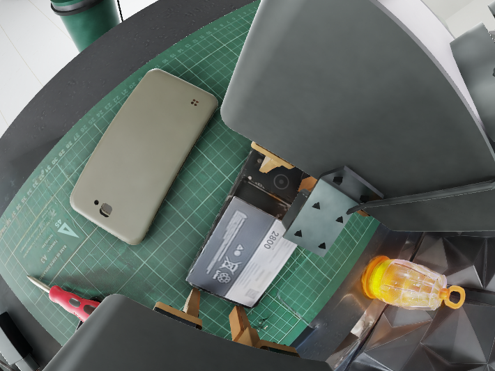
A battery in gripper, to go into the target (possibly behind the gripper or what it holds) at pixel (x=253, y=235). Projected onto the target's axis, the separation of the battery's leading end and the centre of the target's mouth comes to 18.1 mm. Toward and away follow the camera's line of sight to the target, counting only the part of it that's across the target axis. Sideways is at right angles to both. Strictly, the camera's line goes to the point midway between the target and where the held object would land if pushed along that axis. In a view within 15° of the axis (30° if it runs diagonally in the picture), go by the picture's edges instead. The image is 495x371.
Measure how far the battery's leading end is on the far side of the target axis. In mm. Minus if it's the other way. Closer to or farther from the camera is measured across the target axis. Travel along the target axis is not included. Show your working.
Leading end at (243, 257), target at (253, 235)
Gap along the axis ≈ 18.1 mm
Pushed straight in, it lands at (238, 253)
Its miss has a component of 5.8 px nearer to the camera
Scale that way ≈ 1.16 px/mm
Offset = 5.8 / 1.16 = 5.0 mm
Answer: -5.0
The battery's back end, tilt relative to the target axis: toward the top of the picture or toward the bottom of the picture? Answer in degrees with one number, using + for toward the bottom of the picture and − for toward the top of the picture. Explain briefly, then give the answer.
Leading end at (243, 257)
10 mm back along its center line: (244, 264)
If it were straight, that would be at (247, 260)
The difference has a component of 4.7 px toward the bottom of the picture
At about 1.4 px/mm, that's 4.7 / 1.4 = 3.4 mm
Its back end leans asin(3.4 / 10) = 20° that way, so its leading end points toward the top of the picture
Answer: 20
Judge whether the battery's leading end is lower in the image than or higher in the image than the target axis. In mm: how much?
lower, 19.1 mm
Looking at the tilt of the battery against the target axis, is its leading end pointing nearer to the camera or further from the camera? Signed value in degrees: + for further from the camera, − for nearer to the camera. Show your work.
Leading end at (243, 257)
10 mm back along its center line: (244, 264)
If it were straight, that would be at (247, 260)
The difference has a component of 0.3 px nearer to the camera
At about 1.33 px/mm, that's 0.3 / 1.33 = 0.2 mm
Its back end leans asin(0.2 / 10) = 1° that way, so its leading end points further from the camera
Answer: 1
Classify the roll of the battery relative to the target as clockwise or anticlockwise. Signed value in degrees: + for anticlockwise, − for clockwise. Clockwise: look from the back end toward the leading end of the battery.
0
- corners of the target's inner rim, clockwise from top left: (243, 175), (302, 209), (263, 291), (198, 263)
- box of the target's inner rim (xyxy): [198, 175, 302, 291]
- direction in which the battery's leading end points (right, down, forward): [0.00, -0.18, 0.98]
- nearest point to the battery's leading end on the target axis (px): (261, 237)
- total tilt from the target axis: 20 degrees
